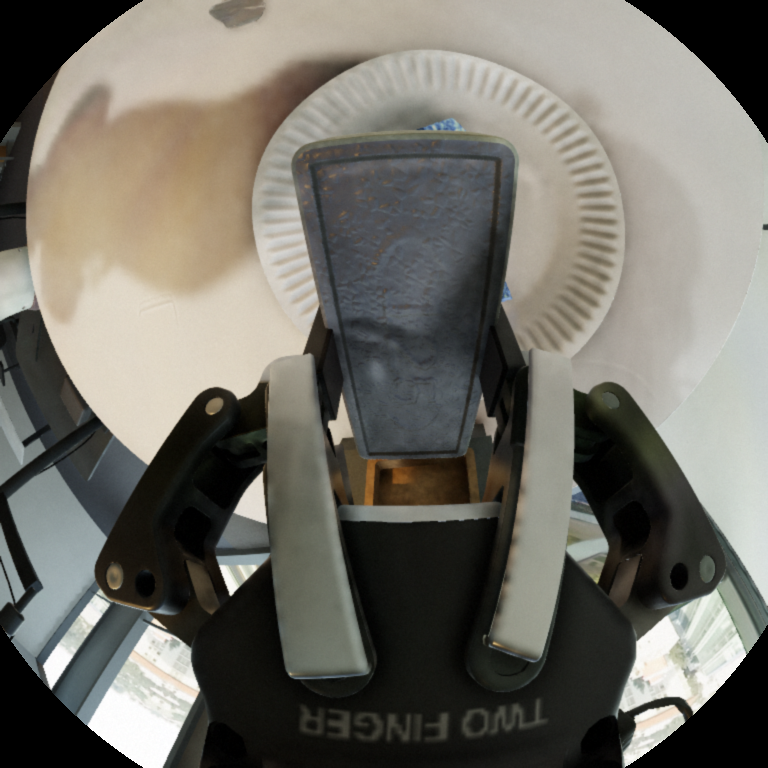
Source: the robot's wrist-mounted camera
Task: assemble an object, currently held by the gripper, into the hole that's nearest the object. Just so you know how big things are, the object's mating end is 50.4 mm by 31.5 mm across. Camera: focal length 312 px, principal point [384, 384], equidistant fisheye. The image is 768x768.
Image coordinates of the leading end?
[411, 432]

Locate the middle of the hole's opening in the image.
[420, 484]

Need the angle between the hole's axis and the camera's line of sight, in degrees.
24

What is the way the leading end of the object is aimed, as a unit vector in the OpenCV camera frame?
[0.07, 0.67, 0.74]

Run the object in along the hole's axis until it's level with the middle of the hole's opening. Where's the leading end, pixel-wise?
[419, 455]

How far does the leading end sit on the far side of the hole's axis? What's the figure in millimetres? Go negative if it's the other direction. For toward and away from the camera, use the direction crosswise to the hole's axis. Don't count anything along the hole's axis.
+17.0

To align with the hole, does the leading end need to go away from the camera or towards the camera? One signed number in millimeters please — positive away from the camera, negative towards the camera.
-17.0

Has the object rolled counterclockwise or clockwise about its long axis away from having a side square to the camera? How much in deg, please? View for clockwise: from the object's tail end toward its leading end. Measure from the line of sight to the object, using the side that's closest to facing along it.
1° counterclockwise

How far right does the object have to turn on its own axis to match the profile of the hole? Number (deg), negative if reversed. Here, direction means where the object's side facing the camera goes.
-1

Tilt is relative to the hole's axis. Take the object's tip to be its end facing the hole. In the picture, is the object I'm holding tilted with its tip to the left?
Yes

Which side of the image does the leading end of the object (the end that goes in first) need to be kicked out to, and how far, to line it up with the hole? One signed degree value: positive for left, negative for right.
-10°

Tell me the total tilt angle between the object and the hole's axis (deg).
10
